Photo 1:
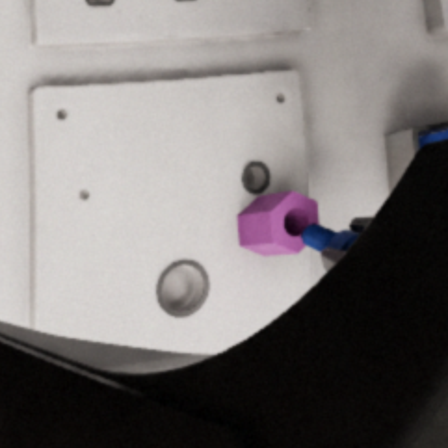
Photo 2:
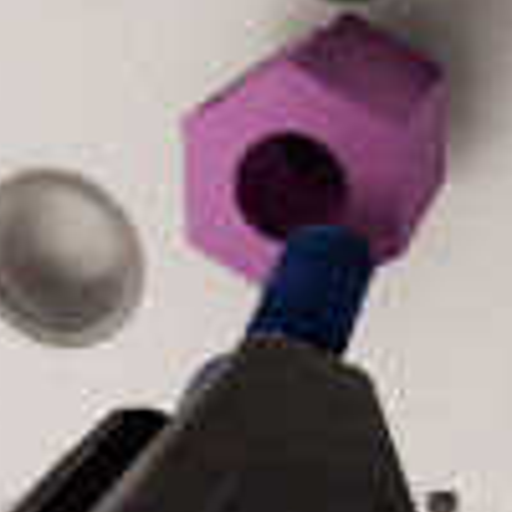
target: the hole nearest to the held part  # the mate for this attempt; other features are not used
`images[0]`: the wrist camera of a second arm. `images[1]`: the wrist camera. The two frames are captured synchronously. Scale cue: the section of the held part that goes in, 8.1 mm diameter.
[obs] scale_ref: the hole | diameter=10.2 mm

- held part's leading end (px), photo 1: [310, 234]
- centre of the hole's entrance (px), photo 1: [296, 222]
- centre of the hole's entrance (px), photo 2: [290, 188]
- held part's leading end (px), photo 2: [328, 259]
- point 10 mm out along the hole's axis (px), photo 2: [259, 223]
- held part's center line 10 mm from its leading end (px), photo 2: [300, 330]
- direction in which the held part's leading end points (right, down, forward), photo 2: [0.29, -0.49, 0.82]
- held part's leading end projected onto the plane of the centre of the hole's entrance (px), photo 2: [335, 249]
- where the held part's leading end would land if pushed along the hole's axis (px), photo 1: [306, 234]
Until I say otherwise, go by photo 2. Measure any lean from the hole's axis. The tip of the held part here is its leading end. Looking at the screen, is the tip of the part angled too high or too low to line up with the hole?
Too high
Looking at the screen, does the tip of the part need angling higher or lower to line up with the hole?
Lower
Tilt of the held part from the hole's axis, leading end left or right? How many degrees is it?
0°
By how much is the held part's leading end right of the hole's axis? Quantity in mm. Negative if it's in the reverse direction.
4.2
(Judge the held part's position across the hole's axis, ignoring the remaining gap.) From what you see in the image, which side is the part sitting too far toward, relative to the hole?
The right
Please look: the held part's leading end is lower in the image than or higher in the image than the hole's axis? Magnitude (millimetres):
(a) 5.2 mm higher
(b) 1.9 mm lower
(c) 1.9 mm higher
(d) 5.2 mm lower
d
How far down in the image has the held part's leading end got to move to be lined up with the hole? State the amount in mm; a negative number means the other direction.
-5.2
